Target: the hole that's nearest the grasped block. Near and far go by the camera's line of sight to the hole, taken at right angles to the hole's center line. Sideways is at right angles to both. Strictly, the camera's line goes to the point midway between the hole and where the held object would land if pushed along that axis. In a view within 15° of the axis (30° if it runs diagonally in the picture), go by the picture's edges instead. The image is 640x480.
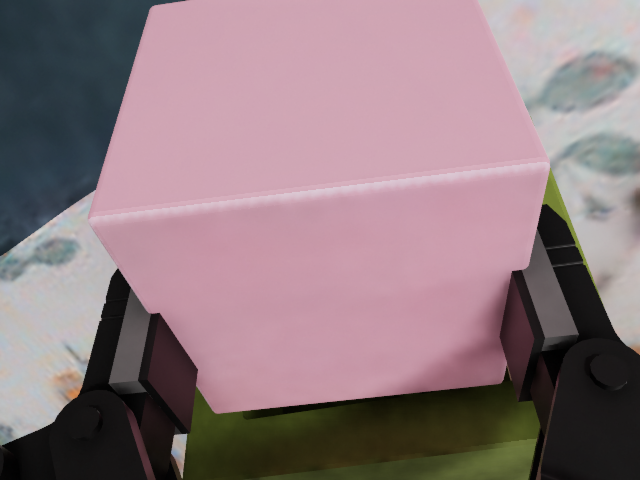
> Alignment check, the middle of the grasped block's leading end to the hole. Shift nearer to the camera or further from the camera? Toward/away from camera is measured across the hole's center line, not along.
Further
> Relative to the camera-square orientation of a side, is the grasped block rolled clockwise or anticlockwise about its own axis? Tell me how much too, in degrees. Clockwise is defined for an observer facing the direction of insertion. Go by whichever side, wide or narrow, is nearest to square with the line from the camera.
Clockwise, 6 deg
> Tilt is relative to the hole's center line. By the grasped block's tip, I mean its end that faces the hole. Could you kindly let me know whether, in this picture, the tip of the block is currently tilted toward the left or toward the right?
The tip is tilted toward the left.
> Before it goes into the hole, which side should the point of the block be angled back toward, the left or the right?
It should be angled back toward the right.
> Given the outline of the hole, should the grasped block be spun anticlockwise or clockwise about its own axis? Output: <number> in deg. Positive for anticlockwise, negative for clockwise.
-1
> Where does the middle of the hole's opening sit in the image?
[362, 291]
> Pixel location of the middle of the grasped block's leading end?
[346, 290]
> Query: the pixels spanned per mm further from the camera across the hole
3.0
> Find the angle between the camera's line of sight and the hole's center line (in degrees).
33 deg
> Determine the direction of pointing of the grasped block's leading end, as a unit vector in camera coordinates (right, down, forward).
[0.15, 0.63, 0.76]
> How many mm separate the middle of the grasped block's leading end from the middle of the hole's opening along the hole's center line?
8 mm
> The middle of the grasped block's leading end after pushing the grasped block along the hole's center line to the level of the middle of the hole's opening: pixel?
[353, 305]
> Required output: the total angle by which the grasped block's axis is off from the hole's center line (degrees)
9 deg
